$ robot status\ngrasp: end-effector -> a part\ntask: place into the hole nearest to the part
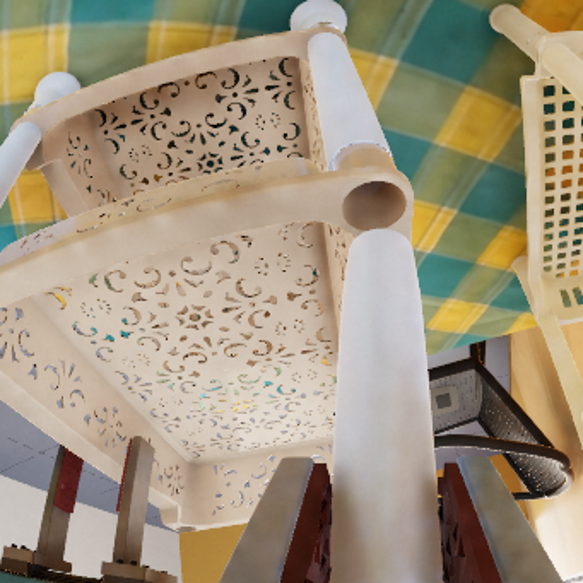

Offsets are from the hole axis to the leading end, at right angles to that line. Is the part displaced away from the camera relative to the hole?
Yes
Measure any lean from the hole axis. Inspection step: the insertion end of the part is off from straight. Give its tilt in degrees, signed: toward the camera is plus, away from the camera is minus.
-6°
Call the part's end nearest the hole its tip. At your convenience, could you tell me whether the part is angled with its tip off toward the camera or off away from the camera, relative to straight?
Away
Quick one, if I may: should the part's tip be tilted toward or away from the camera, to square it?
Toward
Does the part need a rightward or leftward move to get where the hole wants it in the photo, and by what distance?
Rightward, 1.2 mm
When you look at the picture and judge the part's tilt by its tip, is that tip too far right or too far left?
The tip is too far right.
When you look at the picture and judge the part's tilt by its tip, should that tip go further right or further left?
The tip should go further left.
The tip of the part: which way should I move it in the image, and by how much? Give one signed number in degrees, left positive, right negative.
8°
